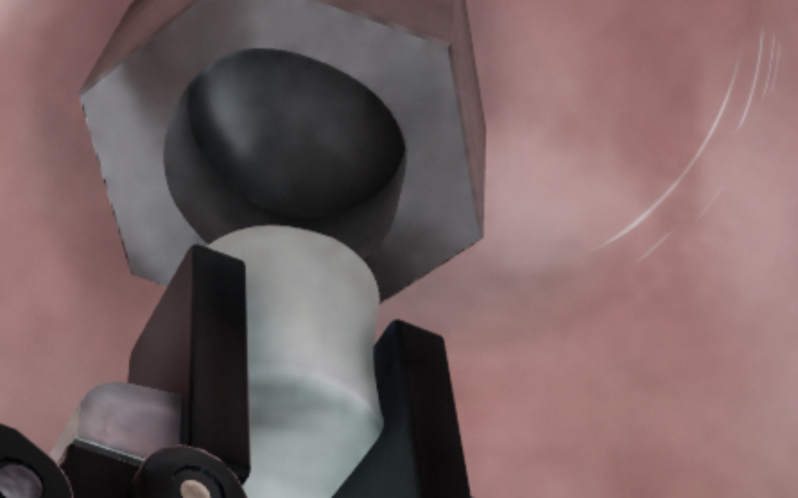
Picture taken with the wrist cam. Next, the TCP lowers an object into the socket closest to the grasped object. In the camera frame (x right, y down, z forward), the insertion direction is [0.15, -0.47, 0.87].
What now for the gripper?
Tilt the object's tail end 9° left and 8° closer to the camera, pivoting on its leading end. Move the object 3.8 mm left and 16.2 mm closer to the camera. Then slide it straight in.
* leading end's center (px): [275, 294]
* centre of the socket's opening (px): [280, 167]
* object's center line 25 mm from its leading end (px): [272, 432]
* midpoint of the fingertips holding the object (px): [287, 340]
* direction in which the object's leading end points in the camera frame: [0.03, -0.62, 0.78]
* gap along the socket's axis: 6.4 mm
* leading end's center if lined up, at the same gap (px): [274, 190]
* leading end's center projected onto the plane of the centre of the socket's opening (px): [281, 269]
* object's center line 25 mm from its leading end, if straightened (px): [248, 405]
